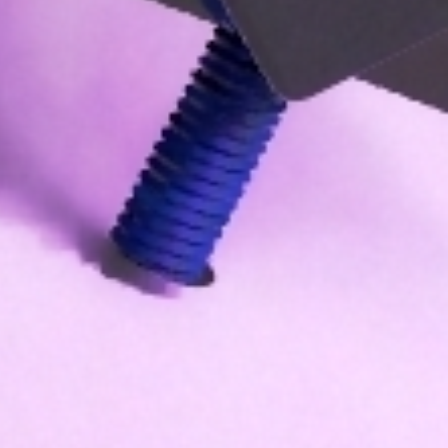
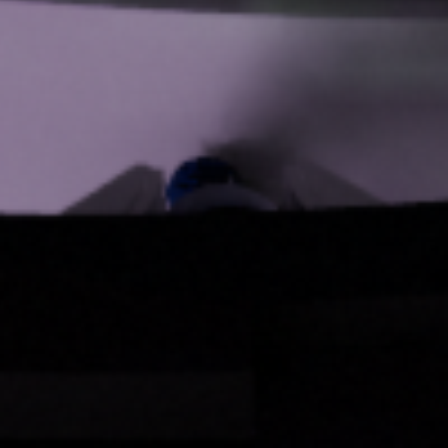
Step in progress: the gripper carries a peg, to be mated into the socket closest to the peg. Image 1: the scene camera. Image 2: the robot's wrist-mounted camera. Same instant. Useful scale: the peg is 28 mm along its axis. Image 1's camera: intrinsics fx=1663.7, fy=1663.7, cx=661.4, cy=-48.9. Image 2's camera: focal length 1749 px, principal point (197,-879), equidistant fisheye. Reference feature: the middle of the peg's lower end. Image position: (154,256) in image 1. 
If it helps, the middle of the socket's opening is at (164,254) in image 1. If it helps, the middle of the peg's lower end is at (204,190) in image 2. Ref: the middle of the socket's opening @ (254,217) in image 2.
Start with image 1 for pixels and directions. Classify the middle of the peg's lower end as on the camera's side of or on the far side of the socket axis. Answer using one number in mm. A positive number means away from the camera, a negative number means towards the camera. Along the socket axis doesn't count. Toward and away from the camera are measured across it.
-6.3
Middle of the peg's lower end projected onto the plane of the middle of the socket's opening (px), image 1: (142,277)
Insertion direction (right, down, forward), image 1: [-0.49, 0.87, 0.07]
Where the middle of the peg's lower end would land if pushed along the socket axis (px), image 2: (203,185)
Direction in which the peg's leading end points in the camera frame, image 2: [-0.07, 0.34, 0.94]
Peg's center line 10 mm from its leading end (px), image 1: (211,144)
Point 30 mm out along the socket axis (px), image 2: (272,307)
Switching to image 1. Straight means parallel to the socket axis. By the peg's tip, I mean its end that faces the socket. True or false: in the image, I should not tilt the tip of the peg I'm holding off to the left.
False
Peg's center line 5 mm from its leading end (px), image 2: (208,203)
